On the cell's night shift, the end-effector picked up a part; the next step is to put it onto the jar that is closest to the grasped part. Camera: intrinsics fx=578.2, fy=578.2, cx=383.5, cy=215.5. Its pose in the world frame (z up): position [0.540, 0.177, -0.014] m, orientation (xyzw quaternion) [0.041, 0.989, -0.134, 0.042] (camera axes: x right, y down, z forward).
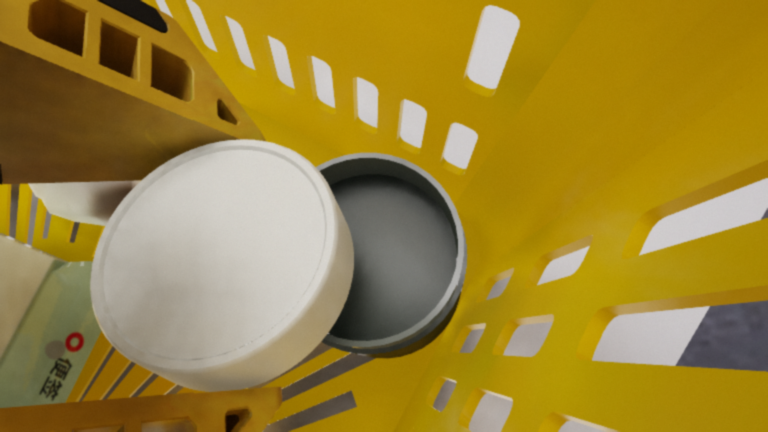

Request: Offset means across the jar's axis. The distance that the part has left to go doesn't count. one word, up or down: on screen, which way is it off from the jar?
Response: down

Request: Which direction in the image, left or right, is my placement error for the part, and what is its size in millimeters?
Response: Left, 28 mm

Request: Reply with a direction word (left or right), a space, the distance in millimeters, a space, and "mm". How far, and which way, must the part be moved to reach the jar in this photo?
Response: right 28 mm

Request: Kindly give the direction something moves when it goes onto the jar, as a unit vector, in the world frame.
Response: [0.00, 0.00, -1.00]

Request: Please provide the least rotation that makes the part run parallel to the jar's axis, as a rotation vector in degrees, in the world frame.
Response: [-15, -4, 0]

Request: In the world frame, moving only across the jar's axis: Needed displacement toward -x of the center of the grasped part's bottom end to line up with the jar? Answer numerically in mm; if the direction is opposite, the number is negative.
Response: 28

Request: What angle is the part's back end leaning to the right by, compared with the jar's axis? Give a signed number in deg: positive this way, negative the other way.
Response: -5

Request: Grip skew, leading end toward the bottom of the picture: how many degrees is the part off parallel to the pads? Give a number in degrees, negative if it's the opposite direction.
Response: 9

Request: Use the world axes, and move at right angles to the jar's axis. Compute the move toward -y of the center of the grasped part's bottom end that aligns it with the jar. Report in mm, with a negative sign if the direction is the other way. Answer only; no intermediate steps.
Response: 6

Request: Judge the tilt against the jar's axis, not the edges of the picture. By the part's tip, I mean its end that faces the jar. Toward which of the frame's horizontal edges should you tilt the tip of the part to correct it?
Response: Toward the top edge

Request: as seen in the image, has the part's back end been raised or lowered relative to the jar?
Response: it's been raised.
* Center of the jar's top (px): (363, 245)
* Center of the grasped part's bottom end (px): (238, 271)
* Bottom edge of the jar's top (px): (362, 348)
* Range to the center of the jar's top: 14.1 cm
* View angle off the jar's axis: 14°
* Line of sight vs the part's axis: 34°
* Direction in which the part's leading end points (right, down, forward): [0.17, 0.49, 0.85]

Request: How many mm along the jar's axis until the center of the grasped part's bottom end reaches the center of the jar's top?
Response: Unclear from nearly end-on: about 0 to 13 mm. A look from the side would settle it.
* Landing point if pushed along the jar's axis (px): (251, 278)
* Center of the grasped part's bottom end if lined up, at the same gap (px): (358, 237)
